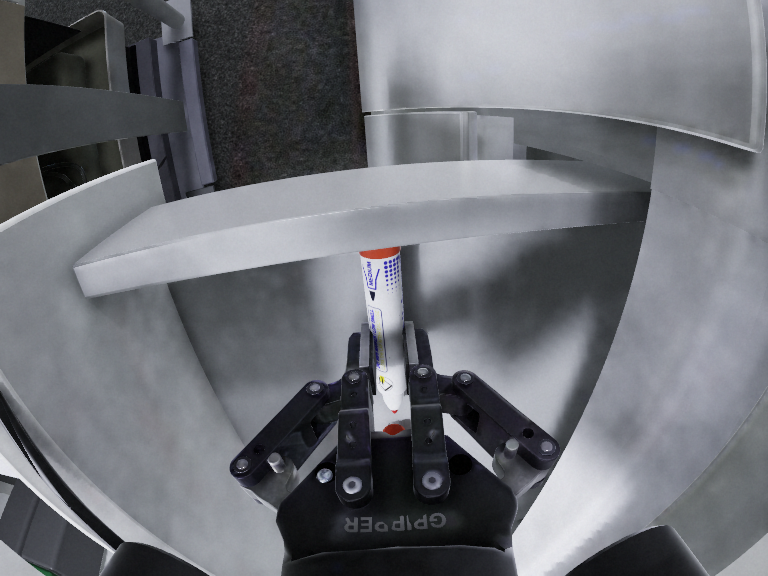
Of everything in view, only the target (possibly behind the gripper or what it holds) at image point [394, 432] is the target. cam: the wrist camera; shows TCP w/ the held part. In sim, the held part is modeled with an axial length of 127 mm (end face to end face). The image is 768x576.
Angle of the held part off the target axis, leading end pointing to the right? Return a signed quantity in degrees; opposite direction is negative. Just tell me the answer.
+0.4

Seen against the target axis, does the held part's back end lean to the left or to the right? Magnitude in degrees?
left, 0.4°

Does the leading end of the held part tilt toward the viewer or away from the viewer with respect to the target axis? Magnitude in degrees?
away, 0.9°

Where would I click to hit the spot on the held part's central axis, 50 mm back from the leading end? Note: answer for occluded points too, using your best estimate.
(389, 359)

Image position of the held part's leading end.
(394, 413)

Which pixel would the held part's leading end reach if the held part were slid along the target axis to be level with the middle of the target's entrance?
(396, 435)

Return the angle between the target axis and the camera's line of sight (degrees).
36.5°

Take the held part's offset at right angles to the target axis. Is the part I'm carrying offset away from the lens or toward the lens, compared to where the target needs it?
It's offset toward the lens.

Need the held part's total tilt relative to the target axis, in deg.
1.0°
